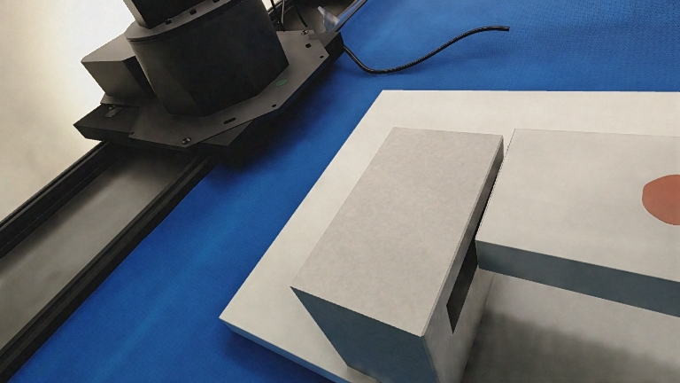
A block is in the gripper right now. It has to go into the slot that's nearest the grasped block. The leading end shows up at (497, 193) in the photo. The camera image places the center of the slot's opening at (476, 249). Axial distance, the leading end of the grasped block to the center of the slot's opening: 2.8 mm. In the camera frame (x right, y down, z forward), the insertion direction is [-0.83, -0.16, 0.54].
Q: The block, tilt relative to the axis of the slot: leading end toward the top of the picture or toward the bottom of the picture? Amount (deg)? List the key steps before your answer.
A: Leading end at (497, 193)
30 mm back along its center line: (597, 207)
If it were straight, that would be at (597, 208)
The difference has a component of 1.5 px toward the top of the picture
At about 3.17 px/mm, that's 1.5 / 3.17 = 0.5 mm
Its rear end leans asin(0.5 / 30) = 1° that way, so its leading end points toward the bottom of the picture
Answer: down, 1°

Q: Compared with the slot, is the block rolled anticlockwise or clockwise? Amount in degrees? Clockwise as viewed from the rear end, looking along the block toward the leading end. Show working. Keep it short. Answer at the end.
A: Across its leading end, its midline runs from (476, 254) to (514, 143)
Matched to the slot, that would run from (476, 253) to (514, 144)
So it's rolled about 1° anticlockwise
Answer: anticlockwise, 1°

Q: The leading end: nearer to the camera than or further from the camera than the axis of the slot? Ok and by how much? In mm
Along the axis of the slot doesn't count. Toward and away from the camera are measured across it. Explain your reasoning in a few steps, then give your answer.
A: Leading end at (497, 193), slot at (476, 249)
Gap along the axis ≈ 2.8 mm
Pushed straight in, it lands at (489, 192)
Its miss has a component of 1.9 px further from the camera
Scale that way ≈ 0.61 px/mm
Offset = 1.9 / 0.61 = 3.1 mm
Answer: further, 3.1 mm

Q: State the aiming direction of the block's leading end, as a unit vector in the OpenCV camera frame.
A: [-0.83, -0.14, 0.54]
